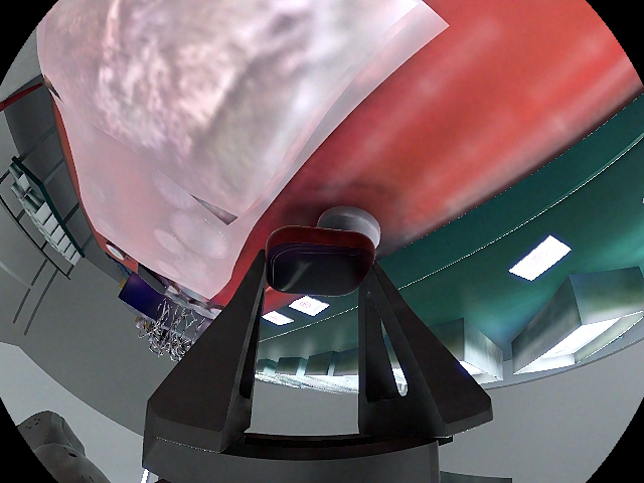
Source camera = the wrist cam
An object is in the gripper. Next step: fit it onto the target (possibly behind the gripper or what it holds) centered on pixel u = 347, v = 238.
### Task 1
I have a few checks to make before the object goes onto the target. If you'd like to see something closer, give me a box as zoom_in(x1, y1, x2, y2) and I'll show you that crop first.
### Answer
zoom_in(220, 180, 410, 370)
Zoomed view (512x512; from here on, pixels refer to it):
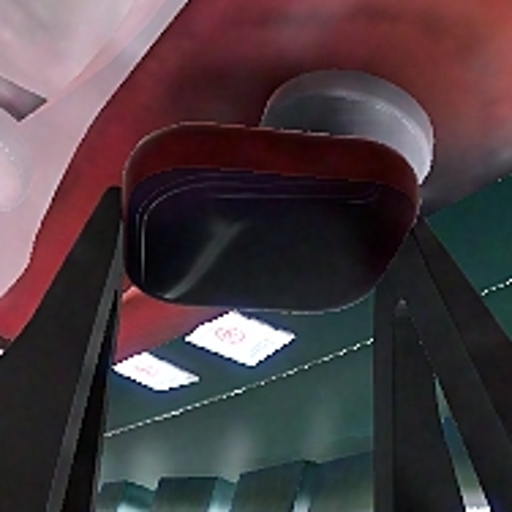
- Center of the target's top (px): (342, 155)
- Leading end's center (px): (262, 198)
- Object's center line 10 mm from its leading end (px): (263, 250)
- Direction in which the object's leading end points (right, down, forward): [-0.04, -0.77, 0.64]
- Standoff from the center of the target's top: 11.5 mm
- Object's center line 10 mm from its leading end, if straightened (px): (246, 249)
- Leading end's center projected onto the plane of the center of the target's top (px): (278, 145)
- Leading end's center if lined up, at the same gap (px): (331, 210)

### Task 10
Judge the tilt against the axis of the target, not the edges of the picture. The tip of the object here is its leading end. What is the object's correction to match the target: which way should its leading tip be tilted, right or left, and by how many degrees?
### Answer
Right, 15 degrees

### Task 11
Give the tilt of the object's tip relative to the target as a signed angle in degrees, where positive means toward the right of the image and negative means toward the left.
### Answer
-15°

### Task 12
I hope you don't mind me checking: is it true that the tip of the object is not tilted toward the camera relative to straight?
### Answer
Yes

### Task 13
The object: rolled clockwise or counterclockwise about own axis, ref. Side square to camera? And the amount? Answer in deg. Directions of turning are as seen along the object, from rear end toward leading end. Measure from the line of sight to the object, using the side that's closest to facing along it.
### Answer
Clockwise, 10°

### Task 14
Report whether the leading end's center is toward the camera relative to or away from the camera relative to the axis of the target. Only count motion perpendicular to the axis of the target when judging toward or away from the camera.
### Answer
Away

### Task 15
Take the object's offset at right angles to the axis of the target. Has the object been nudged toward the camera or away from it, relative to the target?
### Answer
Away from it
